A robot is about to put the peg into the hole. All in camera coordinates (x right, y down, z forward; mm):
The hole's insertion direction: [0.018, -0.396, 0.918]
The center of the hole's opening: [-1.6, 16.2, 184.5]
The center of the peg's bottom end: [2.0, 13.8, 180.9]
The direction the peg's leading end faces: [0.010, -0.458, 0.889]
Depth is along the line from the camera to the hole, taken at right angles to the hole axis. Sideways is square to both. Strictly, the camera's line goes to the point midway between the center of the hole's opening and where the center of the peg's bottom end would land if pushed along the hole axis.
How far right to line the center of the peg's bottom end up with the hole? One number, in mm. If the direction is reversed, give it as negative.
-4
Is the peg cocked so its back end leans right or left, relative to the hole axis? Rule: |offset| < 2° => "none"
none
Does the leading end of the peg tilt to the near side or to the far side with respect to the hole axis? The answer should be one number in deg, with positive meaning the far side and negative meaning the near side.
-4
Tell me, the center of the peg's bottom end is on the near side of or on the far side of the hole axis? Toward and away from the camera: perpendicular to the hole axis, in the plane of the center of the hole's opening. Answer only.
near side
